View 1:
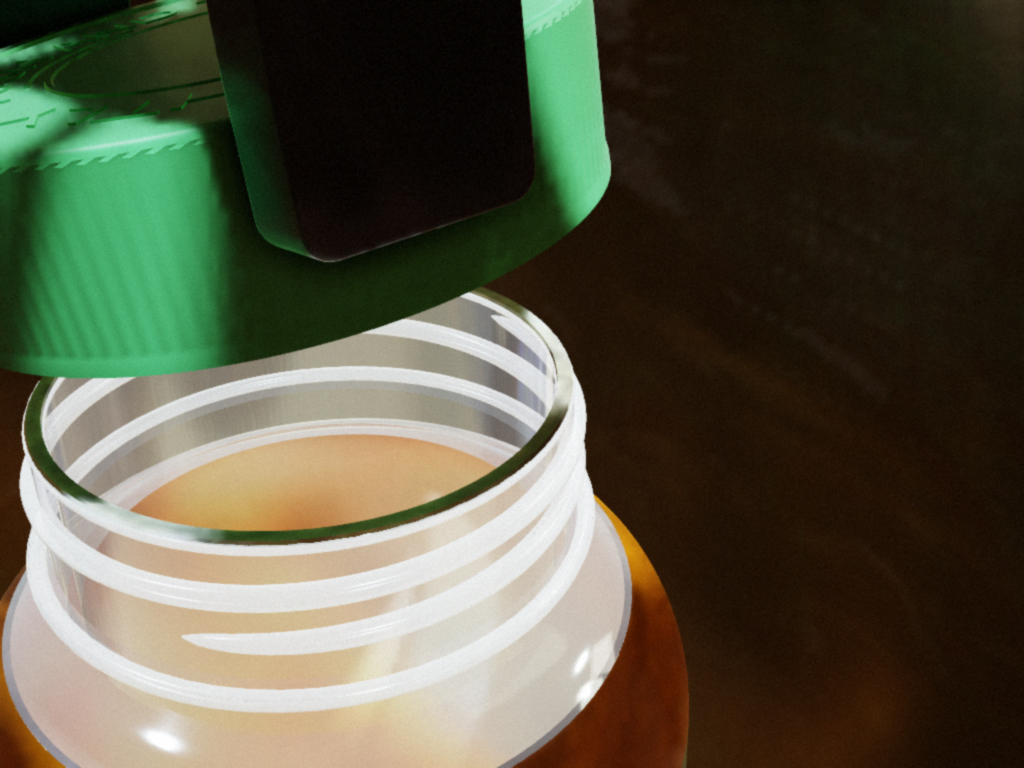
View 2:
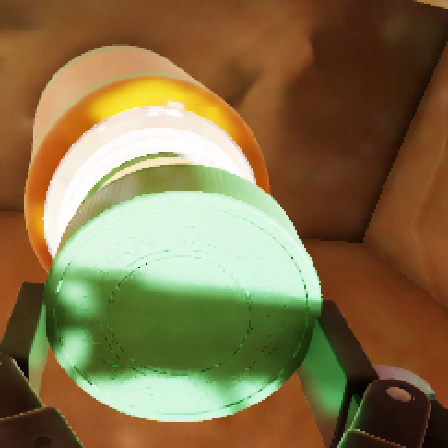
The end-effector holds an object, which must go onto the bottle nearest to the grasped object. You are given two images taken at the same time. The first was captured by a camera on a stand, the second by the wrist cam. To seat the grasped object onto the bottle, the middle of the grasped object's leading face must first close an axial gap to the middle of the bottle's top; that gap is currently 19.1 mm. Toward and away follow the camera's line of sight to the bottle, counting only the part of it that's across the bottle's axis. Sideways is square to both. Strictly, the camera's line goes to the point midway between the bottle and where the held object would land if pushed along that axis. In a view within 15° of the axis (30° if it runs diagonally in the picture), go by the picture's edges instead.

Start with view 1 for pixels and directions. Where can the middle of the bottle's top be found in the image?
[306, 374]
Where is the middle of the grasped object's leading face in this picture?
[284, 217]
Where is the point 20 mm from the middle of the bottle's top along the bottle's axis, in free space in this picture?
[288, 207]
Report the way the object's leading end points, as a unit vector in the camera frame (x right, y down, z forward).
[0.18, 0.87, 0.46]
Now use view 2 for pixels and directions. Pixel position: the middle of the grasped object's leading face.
[177, 280]
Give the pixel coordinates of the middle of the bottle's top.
[166, 250]
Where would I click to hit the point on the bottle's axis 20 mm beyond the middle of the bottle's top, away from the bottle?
[176, 279]
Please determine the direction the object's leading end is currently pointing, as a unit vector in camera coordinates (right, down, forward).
[0.05, -0.50, 0.87]
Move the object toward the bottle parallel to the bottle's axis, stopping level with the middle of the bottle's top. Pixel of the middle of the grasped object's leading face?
[166, 253]
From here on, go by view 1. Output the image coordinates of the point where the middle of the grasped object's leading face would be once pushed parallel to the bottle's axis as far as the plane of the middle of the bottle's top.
[302, 377]
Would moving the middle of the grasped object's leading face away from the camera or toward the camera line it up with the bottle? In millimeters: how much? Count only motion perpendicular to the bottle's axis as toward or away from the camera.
1 mm away
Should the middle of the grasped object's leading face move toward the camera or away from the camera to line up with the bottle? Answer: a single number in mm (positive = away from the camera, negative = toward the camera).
1
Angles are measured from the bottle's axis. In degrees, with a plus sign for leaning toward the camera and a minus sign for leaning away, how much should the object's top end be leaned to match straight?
+3°
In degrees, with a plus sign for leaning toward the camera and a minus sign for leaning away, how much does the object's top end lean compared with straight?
-3°
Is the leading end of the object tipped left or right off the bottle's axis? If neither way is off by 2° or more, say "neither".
right
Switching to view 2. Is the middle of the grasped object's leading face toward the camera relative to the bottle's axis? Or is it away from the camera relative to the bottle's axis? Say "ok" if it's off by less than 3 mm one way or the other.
ok
